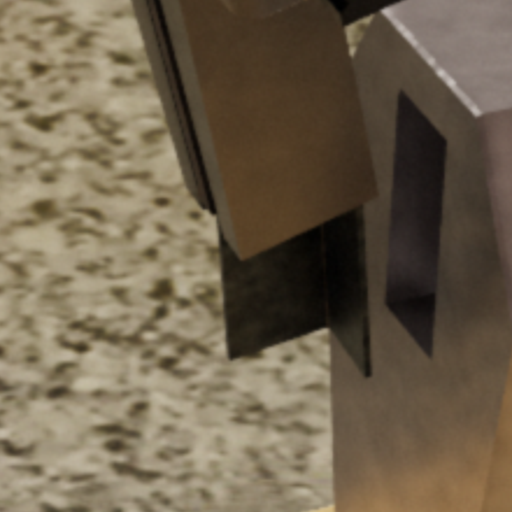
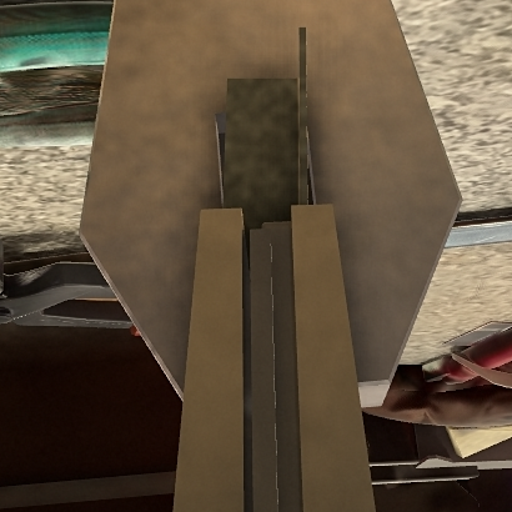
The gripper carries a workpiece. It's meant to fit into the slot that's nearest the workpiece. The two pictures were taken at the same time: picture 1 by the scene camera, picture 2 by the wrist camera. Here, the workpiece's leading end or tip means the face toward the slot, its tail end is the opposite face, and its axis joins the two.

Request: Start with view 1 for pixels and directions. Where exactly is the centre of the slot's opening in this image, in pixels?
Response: (415, 224)
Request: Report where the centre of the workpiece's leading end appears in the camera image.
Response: (347, 258)
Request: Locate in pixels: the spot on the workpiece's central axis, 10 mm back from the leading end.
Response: (256, 289)
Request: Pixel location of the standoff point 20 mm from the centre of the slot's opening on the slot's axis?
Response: (233, 263)
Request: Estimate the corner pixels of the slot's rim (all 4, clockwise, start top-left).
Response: (398, 85), (446, 140), (431, 360), (384, 303)
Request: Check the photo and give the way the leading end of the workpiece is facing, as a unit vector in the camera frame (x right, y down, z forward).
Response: [0.89, -0.32, 0.34]
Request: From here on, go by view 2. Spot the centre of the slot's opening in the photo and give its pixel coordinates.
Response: (270, 215)
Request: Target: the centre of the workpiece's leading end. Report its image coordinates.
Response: (265, 177)
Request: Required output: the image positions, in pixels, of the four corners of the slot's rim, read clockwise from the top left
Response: (214, 113), (304, 105), (330, 327), (232, 336)
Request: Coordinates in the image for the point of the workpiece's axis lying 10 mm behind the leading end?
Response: (262, 135)
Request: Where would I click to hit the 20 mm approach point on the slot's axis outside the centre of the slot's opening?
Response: (265, 160)
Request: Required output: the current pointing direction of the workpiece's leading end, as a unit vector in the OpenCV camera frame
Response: [0.07, 0.60, 0.80]
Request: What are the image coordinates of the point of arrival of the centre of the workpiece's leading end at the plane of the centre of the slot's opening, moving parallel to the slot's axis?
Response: (267, 197)
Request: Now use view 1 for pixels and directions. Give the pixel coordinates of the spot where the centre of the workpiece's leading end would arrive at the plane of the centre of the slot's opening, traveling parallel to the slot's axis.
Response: (414, 243)
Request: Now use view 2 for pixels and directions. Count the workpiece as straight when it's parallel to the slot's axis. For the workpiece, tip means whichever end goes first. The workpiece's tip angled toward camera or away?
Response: toward
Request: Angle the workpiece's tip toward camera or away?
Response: away
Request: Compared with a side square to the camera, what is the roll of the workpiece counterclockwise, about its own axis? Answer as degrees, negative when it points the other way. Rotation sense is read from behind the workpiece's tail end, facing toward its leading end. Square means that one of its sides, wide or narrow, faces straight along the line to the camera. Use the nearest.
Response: -5
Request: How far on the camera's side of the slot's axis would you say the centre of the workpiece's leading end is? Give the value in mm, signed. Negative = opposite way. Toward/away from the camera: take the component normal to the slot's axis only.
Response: -2.2
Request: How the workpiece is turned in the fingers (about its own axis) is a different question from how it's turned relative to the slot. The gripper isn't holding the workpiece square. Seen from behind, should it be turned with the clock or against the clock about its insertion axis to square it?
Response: It should be turned against the clock.
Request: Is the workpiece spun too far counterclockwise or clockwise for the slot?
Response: Clockwise
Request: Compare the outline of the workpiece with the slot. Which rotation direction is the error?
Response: Clockwise
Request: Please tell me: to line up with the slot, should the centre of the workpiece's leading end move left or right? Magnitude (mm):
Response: Right, 0.2 mm
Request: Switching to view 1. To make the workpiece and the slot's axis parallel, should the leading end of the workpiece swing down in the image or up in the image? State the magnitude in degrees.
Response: Down, 6°
